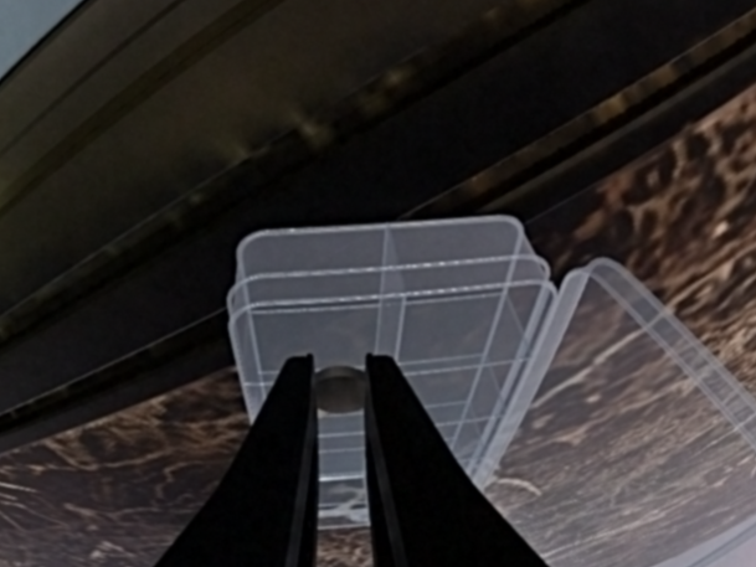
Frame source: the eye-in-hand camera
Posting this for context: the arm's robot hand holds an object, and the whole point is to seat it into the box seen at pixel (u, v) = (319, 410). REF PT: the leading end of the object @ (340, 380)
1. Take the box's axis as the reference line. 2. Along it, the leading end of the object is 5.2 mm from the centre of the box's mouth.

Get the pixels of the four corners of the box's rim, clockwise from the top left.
(245, 385), (391, 376), (383, 430), (257, 438)

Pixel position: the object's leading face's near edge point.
(339, 360)

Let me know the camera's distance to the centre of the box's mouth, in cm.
12.6 cm

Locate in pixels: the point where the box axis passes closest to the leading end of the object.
(321, 431)

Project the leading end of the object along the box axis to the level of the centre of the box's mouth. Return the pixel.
(338, 358)

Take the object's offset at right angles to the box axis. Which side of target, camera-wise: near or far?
Near.

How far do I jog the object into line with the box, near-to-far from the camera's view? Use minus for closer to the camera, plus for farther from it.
+20 mm

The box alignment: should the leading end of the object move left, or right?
left

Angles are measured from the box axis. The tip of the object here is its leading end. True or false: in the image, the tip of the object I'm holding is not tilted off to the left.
True

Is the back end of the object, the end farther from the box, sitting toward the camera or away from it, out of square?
Toward the camera

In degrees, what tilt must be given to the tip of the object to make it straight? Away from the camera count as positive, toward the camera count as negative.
-5°

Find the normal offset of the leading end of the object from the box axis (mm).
20 mm
